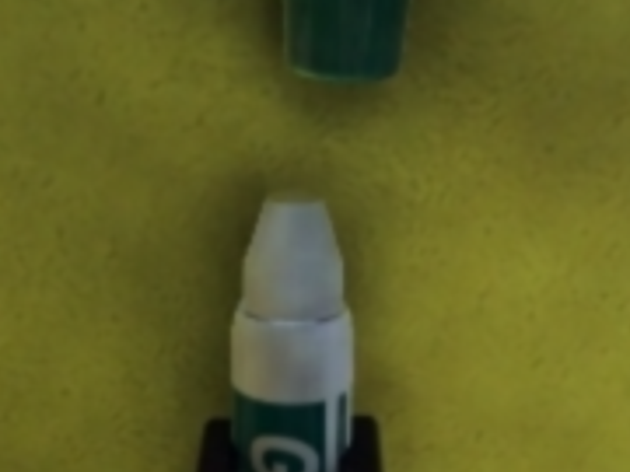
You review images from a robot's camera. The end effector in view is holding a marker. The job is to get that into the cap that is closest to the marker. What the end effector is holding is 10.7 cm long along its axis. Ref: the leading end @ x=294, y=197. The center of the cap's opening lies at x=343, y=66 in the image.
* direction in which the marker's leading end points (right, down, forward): [0.02, -0.98, -0.21]
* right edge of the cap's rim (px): x=396, y=69
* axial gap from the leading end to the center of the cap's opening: 19.6 mm
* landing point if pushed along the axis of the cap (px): x=299, y=64

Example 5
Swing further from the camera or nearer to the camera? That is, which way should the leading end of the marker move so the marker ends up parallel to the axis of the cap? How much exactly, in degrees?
nearer, 6°
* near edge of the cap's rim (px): x=343, y=80
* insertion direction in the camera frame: [0.04, -0.95, -0.32]
